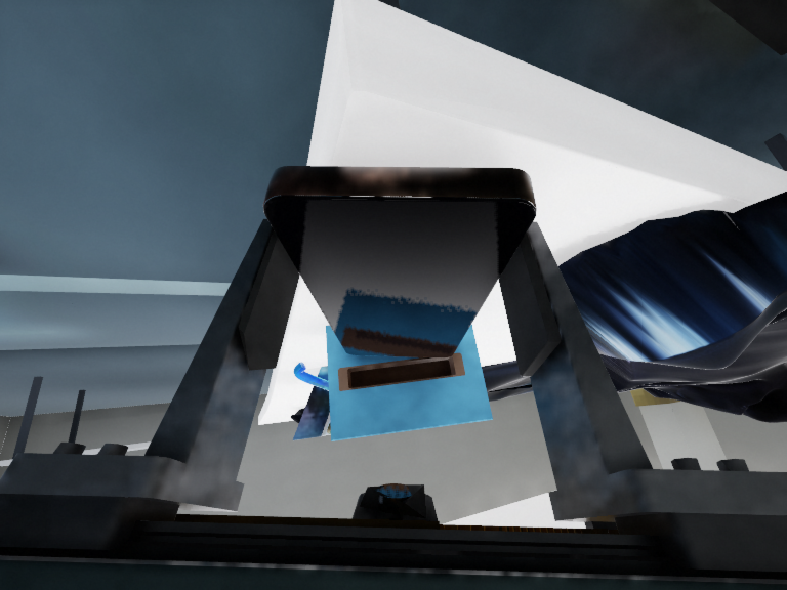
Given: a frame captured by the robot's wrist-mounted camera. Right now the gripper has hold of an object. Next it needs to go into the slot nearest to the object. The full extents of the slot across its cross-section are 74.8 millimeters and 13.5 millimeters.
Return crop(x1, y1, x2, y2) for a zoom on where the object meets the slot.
crop(280, 200, 570, 490)
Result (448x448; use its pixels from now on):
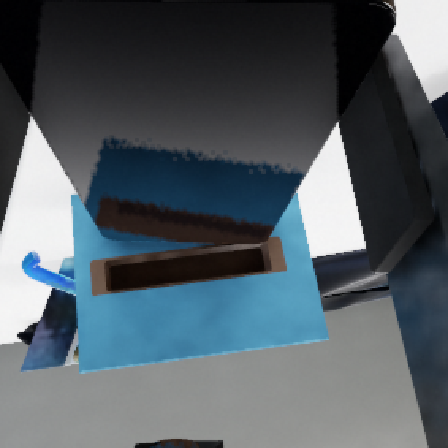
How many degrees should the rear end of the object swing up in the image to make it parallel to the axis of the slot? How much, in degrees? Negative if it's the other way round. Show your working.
Leading end at [184, 230]
50 mm back along its center line: [184, 193]
If it were straight, that would be at [185, 201]
The difference has a component of 8.5 px up in the image
At about 2.67 px/mm, that's 8.5 / 2.67 = 3.2 mm
Its rear end leans asin(3.2 / 50) = 4° that way, so its leading end points down in the image
Final answer: -4
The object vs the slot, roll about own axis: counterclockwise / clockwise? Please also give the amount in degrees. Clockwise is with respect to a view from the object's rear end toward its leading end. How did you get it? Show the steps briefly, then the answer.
Across its leading end, its midline runs from [111, 228] to [258, 232]
Matched to the slot, that would run from [111, 239] to [256, 221]
So it's rolled about 9° clockwise
Final answer: 9 deg clockwise
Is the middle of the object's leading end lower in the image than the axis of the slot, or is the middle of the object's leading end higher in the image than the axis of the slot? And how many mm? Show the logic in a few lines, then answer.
Leading end at [184, 230], slot at [187, 265]
Gap along the axis ≈ 4.3 mm
Pushed straight in, it lands at [184, 232]
Its miss has a component of 33.3 px up in the image
Scale that way ≈ 2.2 px/mm
Offset = 33.3 / 2.2 = 15.1 mm
Final answer: 15.1 mm higher
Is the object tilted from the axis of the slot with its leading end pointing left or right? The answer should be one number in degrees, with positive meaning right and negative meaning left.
0
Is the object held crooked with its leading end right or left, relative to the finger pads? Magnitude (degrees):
0 deg
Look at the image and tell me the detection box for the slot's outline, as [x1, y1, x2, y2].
[104, 240, 272, 291]
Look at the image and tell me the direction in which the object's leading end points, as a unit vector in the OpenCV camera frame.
[0.02, 0.42, 0.91]
